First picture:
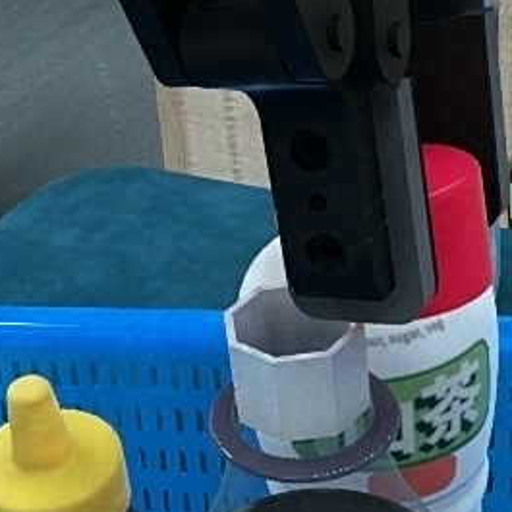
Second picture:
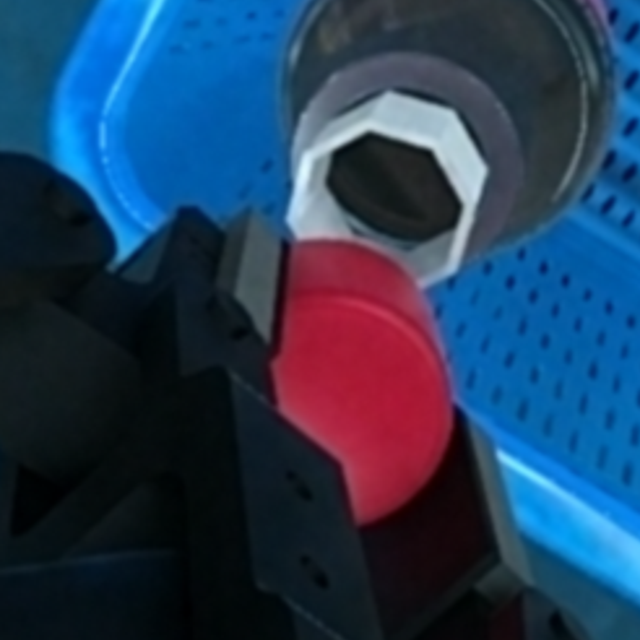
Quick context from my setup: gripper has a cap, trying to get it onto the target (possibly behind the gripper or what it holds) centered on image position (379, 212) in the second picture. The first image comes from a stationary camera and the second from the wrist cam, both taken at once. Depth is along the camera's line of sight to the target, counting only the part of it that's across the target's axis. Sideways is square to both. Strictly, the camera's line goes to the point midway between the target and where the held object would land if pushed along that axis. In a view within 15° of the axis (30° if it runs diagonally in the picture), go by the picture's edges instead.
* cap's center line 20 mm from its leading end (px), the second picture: (324, 416)
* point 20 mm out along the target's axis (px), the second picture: (352, 261)
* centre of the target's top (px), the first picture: (292, 319)
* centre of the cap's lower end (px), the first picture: (399, 284)

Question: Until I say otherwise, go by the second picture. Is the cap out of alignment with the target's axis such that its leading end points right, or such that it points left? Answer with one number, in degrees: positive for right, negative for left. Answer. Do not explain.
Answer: -11

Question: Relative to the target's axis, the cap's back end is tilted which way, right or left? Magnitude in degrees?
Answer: right, 11 degrees

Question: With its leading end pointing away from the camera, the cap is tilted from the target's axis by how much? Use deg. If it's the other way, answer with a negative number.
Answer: 6

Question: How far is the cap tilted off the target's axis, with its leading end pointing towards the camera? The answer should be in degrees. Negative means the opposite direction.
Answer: -6
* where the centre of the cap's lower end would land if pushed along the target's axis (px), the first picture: (401, 311)

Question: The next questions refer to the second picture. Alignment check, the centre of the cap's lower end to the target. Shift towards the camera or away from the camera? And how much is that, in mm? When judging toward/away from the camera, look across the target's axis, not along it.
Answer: towards, 18 mm

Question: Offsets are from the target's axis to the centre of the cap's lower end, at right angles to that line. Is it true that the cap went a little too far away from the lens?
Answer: Yes
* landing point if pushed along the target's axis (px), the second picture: (330, 333)
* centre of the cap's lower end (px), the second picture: (321, 349)

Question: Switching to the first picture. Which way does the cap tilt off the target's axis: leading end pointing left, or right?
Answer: right
